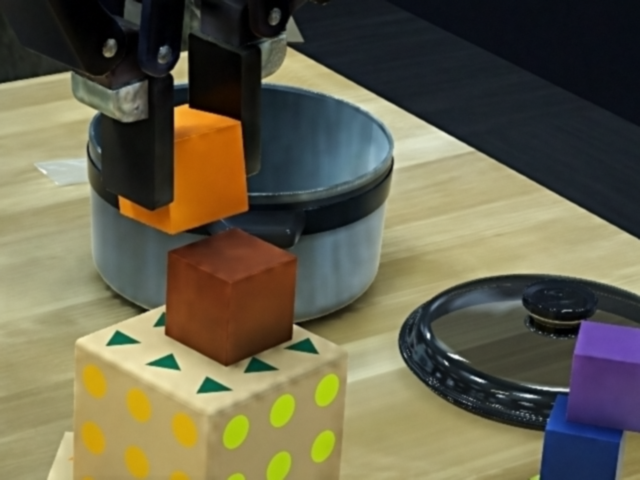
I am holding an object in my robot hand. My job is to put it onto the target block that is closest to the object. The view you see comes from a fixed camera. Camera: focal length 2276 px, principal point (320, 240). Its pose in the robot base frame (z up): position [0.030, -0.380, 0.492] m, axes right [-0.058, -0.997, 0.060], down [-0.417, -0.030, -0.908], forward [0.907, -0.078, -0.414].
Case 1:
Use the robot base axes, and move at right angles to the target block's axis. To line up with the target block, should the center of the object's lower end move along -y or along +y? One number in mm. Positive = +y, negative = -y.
-13
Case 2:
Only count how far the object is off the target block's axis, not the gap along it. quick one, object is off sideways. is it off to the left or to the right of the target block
to the left
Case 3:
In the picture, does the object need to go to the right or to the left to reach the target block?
It needs to go to the right.
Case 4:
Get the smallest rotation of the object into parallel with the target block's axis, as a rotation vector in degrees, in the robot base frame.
[7, -5, 0]
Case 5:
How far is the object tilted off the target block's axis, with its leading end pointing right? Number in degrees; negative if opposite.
+7
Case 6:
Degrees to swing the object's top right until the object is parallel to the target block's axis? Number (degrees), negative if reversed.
+7
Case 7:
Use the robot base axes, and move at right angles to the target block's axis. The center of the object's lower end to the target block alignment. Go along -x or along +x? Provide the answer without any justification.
-x
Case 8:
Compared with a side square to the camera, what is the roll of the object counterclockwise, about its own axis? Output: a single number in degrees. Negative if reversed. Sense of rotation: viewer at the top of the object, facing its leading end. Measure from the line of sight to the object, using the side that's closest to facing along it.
+33
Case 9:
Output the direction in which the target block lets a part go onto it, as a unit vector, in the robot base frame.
[0.00, 0.00, -1.00]
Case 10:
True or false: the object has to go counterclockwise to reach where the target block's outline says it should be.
True.
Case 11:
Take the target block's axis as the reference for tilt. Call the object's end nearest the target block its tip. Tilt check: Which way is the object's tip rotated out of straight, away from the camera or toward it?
The tip is rotated 5° toward the camera.
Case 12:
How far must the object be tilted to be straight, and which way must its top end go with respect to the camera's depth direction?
5 degrees, top end toward the camera
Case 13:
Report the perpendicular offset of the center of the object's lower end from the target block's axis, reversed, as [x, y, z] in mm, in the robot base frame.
[-7.5, -13.3, 0.0]
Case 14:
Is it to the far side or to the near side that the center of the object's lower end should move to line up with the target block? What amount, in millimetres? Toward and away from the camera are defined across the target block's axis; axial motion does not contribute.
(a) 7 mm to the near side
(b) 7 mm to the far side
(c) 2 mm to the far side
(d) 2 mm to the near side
a
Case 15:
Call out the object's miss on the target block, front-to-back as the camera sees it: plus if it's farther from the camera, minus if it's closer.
+7 mm
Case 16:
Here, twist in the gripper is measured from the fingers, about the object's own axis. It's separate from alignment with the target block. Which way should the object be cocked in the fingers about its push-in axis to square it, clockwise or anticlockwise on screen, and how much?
anticlockwise, 7°
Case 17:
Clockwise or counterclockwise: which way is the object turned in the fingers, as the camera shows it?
clockwise
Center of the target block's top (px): (232, 253)
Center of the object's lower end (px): (184, 212)
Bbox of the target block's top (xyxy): [166, 226, 299, 282]
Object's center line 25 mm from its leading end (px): (175, 124)
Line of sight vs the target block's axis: 65 deg
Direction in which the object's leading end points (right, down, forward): [0.07, 0.94, 0.34]
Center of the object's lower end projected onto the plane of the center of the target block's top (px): (183, 240)
